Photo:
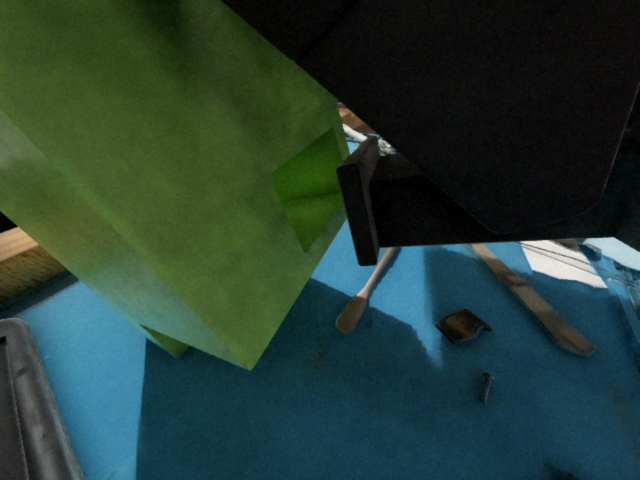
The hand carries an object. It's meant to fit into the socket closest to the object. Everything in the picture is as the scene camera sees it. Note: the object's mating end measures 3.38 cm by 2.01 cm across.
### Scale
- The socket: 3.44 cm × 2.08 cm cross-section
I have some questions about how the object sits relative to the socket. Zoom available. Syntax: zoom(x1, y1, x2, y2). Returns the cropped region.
zoom(210, 70, 460, 320)
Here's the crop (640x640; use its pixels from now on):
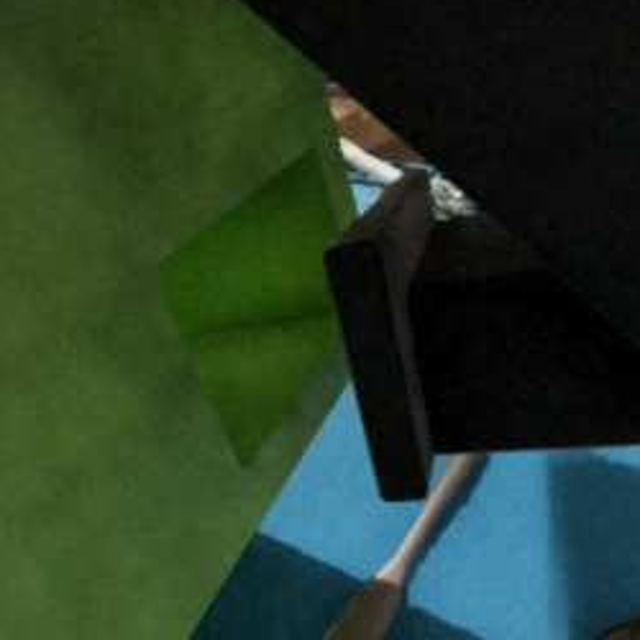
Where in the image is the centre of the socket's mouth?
(283, 290)
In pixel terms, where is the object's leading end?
(388, 309)
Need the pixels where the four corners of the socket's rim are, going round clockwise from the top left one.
(143, 257), (315, 145), (361, 308), (244, 473)
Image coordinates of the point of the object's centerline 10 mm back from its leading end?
(505, 288)
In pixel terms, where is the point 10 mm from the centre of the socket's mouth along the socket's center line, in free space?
(373, 273)
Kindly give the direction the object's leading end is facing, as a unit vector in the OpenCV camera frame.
[-0.91, 0.08, 0.41]
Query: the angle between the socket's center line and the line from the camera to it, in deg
60
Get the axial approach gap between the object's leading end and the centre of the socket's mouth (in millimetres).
11.7
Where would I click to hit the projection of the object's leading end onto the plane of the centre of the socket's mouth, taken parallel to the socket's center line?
(280, 325)
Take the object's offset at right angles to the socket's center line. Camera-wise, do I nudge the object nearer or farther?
farther
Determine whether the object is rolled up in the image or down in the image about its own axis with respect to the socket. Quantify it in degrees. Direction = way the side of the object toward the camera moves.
7° up
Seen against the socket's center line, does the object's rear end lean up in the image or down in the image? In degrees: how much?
1° up
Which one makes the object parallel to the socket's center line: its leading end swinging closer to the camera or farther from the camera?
Farther
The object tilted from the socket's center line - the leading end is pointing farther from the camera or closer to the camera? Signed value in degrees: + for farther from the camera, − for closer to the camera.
-8
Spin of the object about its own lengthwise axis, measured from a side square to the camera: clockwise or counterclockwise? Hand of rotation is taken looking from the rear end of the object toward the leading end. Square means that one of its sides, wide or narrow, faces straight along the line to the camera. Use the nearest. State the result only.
Counterclockwise
